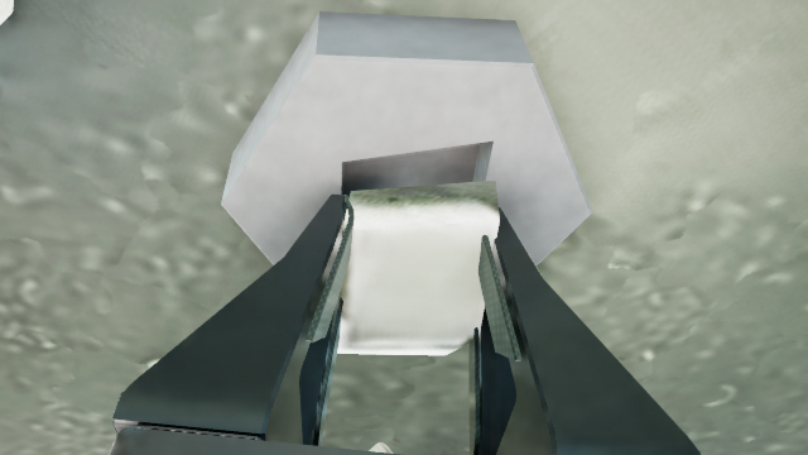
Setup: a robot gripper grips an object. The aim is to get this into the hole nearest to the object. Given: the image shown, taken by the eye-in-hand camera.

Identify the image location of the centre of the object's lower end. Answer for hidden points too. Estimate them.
x=415, y=243
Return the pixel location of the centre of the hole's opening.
x=411, y=209
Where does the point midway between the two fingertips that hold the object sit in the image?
x=417, y=227
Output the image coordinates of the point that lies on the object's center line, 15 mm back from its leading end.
x=413, y=282
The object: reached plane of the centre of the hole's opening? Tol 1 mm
No
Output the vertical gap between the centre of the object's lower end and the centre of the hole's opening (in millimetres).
12.6
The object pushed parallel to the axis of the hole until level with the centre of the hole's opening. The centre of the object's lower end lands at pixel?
x=412, y=210
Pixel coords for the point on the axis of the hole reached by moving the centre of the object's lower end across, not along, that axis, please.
x=414, y=242
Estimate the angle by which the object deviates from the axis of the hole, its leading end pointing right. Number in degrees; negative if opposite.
6.0
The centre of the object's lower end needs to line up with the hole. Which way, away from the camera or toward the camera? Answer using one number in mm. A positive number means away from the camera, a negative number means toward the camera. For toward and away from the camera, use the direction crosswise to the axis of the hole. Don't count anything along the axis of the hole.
-0.3
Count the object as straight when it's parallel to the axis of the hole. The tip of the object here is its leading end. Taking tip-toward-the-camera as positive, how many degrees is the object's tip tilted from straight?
-5.4 degrees
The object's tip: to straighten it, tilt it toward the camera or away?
Toward, by 5.4°.
